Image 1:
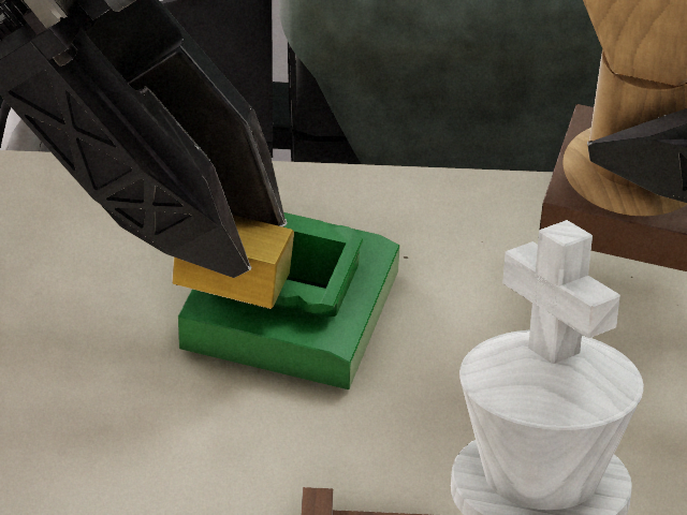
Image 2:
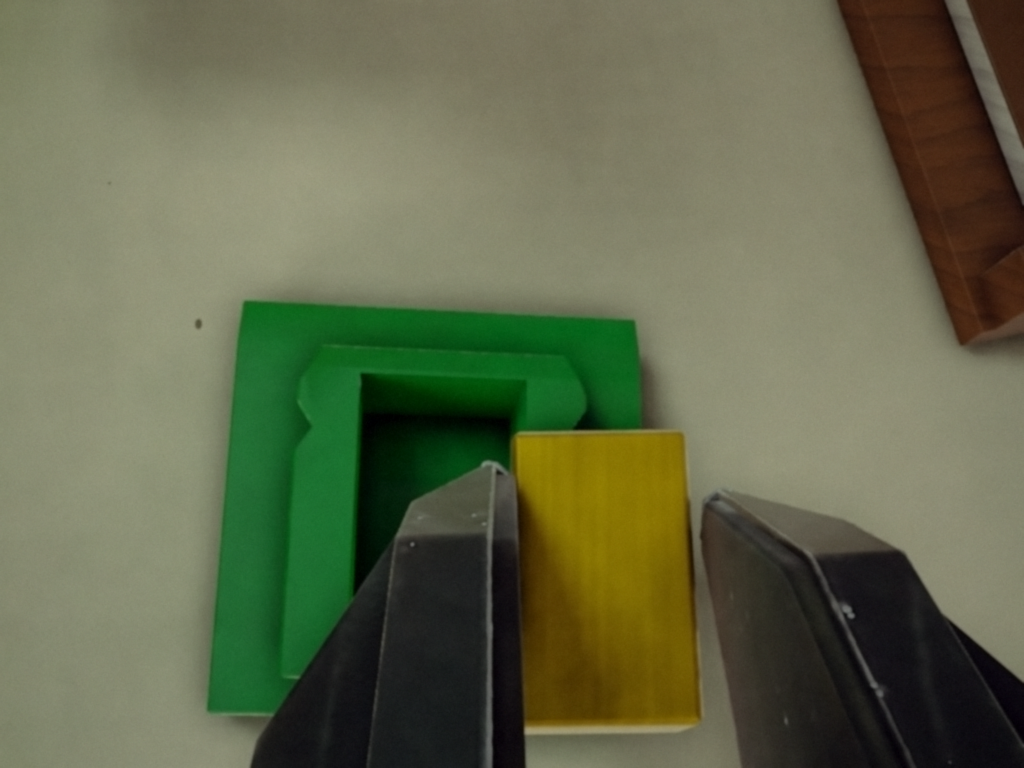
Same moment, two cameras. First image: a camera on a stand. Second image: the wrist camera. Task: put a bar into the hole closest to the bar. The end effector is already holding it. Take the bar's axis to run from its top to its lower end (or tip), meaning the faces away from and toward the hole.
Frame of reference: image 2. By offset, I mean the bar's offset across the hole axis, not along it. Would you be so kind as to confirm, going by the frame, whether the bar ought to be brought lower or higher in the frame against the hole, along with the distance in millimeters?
Higher, 9.1 mm
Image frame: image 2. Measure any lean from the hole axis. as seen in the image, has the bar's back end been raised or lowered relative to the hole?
it's been raised.
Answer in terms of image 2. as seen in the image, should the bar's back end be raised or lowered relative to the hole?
it should be lowered.
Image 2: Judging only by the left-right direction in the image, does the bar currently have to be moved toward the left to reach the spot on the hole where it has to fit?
Yes
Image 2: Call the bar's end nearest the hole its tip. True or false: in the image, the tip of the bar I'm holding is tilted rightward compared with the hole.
True
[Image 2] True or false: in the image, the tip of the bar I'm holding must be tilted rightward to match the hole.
False
